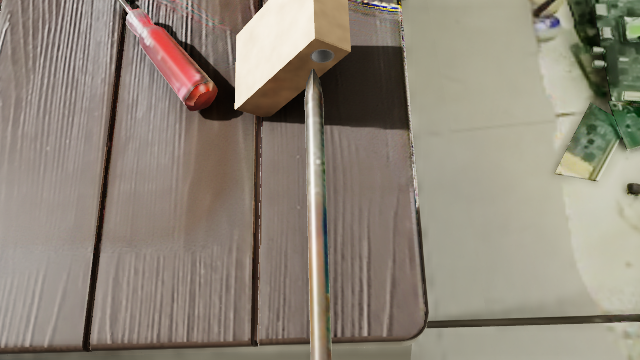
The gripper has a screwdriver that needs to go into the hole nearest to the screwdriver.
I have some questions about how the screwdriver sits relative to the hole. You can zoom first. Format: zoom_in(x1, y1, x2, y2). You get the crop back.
zoom_in(250, 40, 380, 170)
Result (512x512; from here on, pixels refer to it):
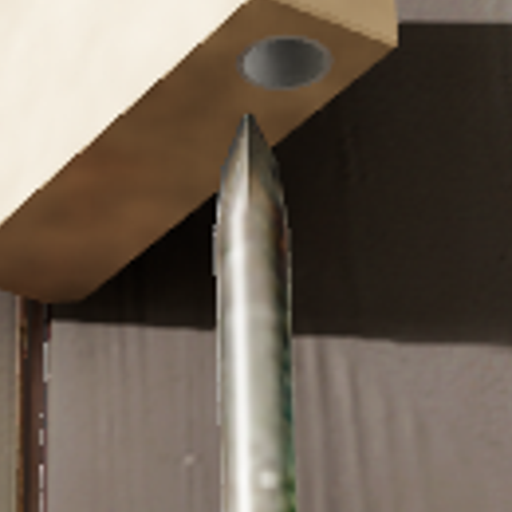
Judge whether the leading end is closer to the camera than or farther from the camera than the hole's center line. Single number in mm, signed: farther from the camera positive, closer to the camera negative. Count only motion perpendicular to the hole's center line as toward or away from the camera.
-1.7
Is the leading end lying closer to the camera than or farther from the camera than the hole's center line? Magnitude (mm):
closer, 1.7 mm
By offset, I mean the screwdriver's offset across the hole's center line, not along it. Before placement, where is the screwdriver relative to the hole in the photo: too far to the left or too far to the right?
It's too far to the left.
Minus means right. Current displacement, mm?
3.0 mm
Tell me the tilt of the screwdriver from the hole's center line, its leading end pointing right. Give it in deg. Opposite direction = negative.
0
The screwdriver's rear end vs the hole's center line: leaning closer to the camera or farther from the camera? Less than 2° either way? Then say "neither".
farther
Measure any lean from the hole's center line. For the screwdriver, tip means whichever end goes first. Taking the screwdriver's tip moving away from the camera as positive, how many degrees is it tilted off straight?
-5°
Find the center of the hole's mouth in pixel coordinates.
x=284, y=63
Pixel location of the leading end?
x=248, y=115
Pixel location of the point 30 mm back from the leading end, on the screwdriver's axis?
x=259, y=473
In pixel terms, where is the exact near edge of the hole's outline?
x=283, y=39
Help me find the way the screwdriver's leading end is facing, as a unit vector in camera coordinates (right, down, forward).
[-0.03, -0.95, 0.30]
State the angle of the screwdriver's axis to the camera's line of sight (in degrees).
62°
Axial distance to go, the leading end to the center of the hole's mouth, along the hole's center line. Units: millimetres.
5.9 mm
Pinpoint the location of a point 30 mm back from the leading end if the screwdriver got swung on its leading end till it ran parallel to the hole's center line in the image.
x=259, y=460
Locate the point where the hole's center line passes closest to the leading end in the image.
x=286, y=125
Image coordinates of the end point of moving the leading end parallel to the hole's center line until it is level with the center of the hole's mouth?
x=246, y=52
